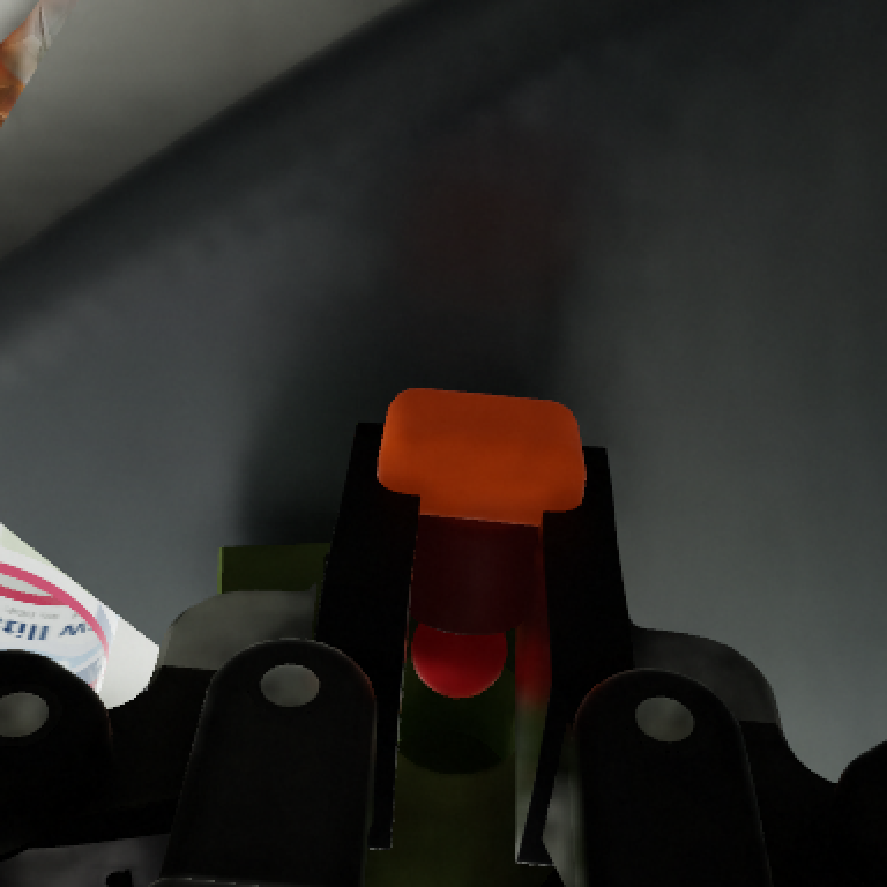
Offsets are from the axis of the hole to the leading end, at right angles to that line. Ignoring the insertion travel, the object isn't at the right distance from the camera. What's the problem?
It's too close to the camera.
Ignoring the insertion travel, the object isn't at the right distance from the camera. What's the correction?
Move it farther from the camera.
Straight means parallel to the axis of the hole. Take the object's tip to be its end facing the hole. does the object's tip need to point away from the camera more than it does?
yes
